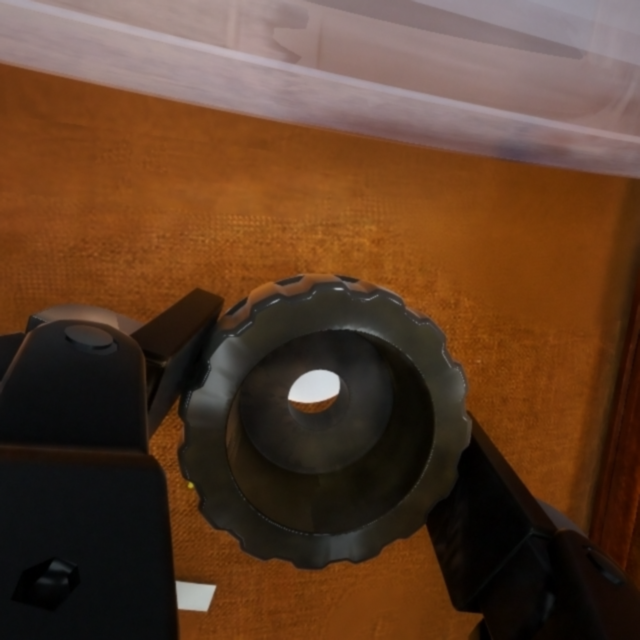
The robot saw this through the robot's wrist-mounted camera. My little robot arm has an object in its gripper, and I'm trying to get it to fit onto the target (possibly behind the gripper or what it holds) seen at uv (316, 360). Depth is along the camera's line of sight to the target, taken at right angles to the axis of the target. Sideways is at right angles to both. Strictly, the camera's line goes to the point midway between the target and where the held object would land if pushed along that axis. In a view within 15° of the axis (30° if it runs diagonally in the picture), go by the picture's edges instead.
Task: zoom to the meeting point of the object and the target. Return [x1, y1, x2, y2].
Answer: [190, 240, 490, 540]
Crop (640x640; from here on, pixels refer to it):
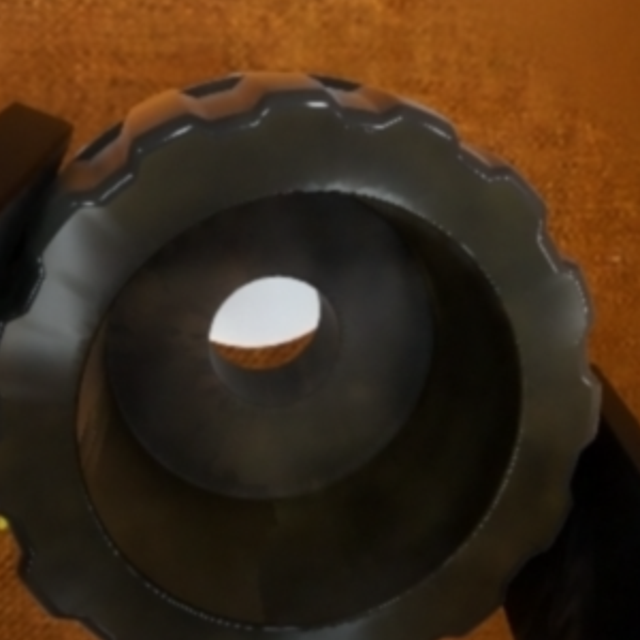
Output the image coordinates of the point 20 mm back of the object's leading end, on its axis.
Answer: (287, 368)
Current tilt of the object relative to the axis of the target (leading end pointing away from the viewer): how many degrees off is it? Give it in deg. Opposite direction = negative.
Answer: 1
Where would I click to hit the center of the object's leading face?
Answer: (260, 310)
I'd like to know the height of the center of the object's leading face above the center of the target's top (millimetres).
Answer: 3
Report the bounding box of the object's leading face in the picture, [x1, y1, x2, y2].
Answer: [16, 72, 482, 532]
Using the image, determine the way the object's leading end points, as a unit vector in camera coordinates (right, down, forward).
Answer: [-0.16, -0.12, 0.98]
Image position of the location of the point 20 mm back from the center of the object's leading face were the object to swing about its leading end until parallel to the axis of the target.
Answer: (288, 372)
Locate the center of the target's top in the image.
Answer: (270, 256)
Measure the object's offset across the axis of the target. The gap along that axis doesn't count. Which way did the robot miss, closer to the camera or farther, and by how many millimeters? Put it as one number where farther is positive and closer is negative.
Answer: +5 mm
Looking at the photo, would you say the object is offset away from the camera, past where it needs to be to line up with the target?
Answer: Yes
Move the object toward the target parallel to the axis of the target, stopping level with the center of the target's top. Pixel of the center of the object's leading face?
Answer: (257, 302)
